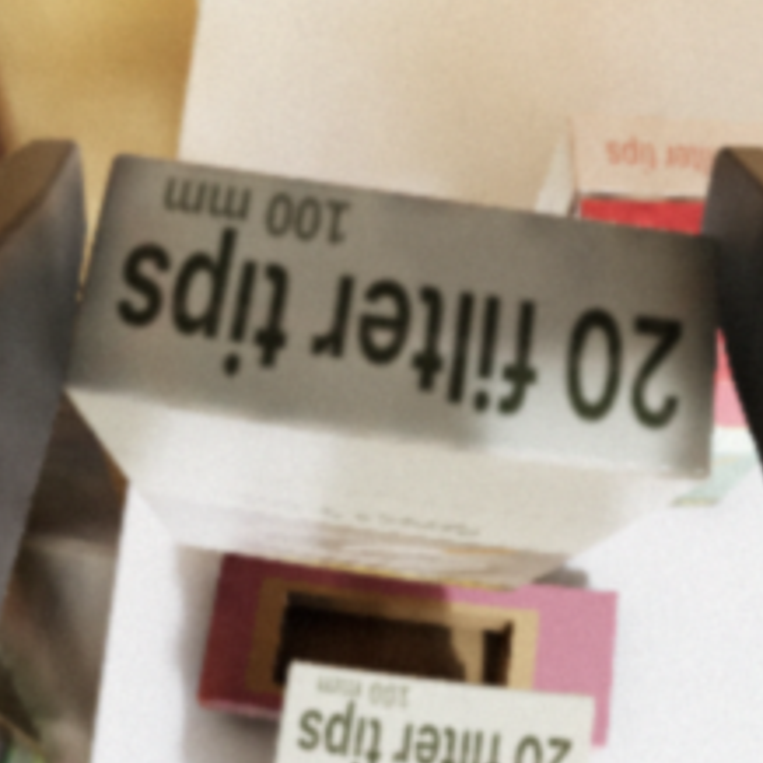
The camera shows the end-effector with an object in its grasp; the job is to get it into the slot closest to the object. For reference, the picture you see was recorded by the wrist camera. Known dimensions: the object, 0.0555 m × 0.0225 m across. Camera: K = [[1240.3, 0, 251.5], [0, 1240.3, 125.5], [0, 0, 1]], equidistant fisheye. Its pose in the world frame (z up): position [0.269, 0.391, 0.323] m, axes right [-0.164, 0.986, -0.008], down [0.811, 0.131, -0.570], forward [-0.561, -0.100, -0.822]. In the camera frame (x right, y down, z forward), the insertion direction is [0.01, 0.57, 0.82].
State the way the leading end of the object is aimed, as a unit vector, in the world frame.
[-0.14, 0.00, -0.99]
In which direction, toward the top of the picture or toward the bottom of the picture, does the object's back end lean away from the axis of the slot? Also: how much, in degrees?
down, 8.1°
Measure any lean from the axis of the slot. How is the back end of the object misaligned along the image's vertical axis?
Tilted down
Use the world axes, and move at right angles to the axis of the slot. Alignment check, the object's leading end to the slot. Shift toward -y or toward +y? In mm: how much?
+y, 18.0 mm
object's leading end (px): (353, 503)
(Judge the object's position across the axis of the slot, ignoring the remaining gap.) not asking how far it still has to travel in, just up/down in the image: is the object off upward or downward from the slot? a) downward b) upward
b
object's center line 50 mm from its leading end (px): (371, 438)
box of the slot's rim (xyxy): [270, 589, 514, 712]
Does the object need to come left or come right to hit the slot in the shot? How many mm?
Right, 17.4 mm
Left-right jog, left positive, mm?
-17.4 mm
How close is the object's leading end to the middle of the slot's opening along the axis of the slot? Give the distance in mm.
Can't tell exactly when looking along the axis: about 85 to 117 mm. A look from the side would settle it.
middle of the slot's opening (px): (394, 652)
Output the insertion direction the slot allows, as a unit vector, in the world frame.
[0.00, 0.00, -1.00]
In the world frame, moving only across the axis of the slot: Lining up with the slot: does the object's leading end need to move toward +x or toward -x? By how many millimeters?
+x, 1.8 mm
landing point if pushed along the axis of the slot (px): (322, 635)
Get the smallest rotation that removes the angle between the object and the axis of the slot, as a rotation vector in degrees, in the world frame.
[0, -8, 0]
